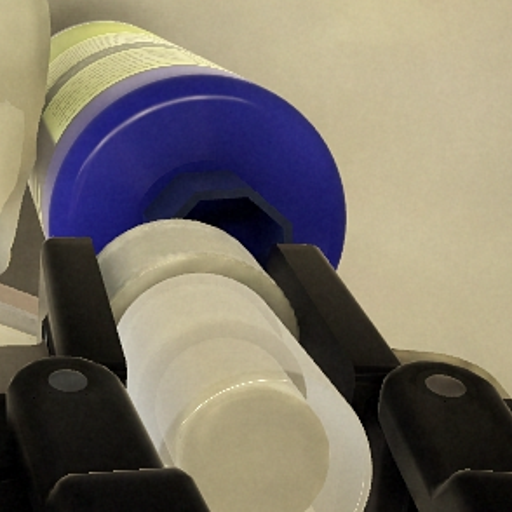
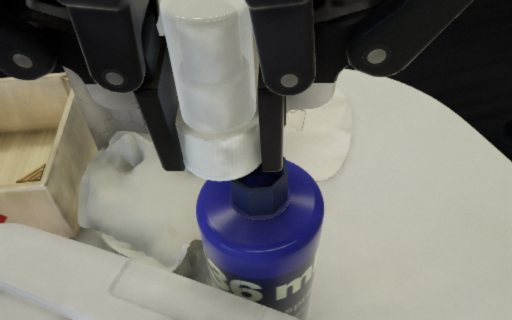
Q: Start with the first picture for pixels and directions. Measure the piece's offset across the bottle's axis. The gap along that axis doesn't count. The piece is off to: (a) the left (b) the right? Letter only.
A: a
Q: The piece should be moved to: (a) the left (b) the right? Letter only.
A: b
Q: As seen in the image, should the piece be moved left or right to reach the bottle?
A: Right
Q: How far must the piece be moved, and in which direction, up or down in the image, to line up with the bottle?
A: 4 mm up
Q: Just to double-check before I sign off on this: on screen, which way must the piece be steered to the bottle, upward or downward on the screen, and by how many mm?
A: Upward, 4 mm
